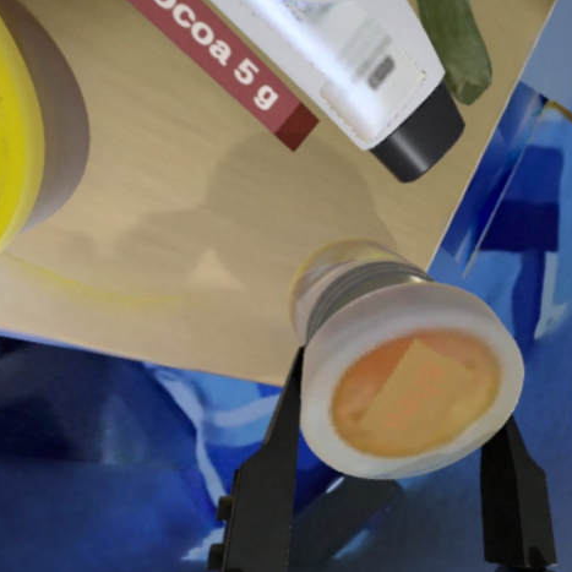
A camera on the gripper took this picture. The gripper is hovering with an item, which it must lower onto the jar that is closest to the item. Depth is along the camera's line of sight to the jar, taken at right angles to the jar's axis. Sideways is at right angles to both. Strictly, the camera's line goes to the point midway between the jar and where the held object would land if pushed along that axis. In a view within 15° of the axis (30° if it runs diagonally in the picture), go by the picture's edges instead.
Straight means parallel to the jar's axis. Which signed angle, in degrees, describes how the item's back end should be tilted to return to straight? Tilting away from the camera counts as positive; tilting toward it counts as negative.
-3°

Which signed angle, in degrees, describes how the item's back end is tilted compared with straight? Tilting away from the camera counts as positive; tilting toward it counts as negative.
+3°

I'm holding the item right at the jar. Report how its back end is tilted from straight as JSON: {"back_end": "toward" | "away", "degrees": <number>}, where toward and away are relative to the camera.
{"back_end": "away", "degrees": 3}

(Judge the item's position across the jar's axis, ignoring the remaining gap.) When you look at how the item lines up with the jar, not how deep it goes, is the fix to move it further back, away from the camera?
Yes

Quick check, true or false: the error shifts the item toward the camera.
True

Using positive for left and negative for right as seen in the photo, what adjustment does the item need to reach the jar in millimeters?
-1.7 mm

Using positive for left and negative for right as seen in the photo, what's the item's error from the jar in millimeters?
+1.7 mm

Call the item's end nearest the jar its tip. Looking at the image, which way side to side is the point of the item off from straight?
Right

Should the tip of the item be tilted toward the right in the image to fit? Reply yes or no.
no

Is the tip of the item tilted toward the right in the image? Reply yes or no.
yes
